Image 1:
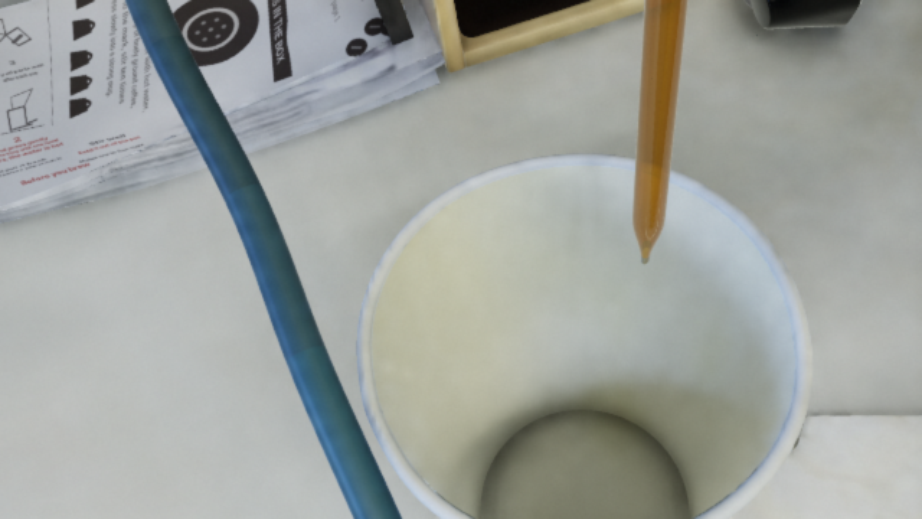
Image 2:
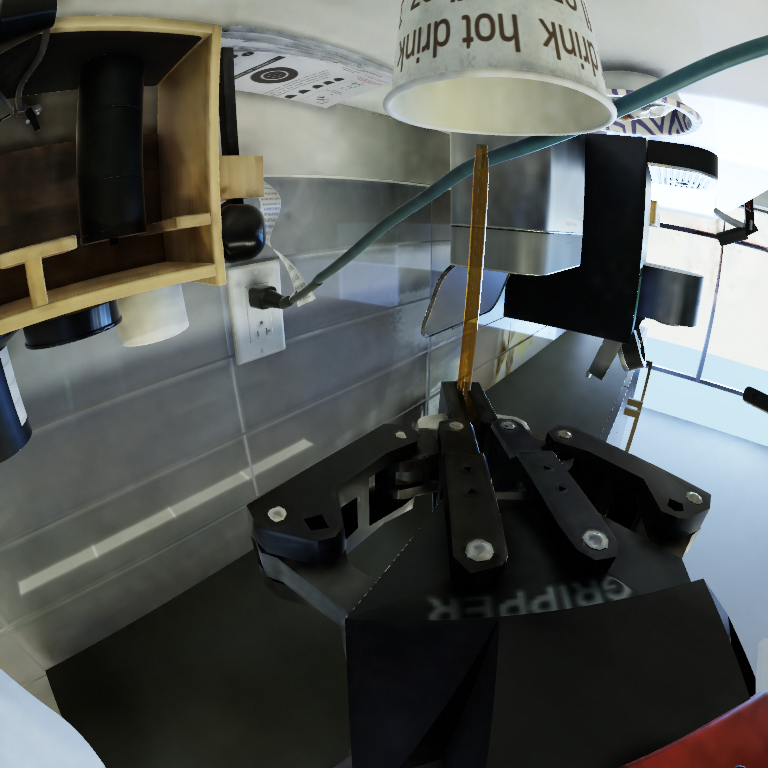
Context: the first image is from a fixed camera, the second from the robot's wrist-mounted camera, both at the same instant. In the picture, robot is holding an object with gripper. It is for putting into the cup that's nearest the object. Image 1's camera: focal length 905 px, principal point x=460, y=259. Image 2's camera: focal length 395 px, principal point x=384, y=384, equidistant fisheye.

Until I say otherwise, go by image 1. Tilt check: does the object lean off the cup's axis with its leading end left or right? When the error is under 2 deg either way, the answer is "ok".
ok
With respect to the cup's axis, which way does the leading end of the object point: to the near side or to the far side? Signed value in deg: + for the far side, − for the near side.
-2
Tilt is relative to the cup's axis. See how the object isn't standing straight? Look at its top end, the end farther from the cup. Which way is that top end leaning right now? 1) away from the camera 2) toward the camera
1
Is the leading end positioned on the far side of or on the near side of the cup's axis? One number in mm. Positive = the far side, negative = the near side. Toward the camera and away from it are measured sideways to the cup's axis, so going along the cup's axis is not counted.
6.3
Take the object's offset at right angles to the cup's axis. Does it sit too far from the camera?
Yes.
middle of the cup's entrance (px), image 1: x=574, y=327
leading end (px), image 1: x=645, y=255
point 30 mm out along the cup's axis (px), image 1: x=570, y=240
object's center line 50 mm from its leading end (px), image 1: x=662, y=43
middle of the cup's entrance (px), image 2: x=499, y=112
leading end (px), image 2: x=482, y=144
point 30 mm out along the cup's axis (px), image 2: x=500, y=185
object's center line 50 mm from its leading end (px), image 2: x=474, y=279
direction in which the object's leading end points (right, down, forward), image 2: [0.02, -0.91, -0.41]
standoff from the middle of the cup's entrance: 16.2 mm
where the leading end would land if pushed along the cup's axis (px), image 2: x=481, y=102
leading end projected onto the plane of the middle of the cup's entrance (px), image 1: x=642, y=301
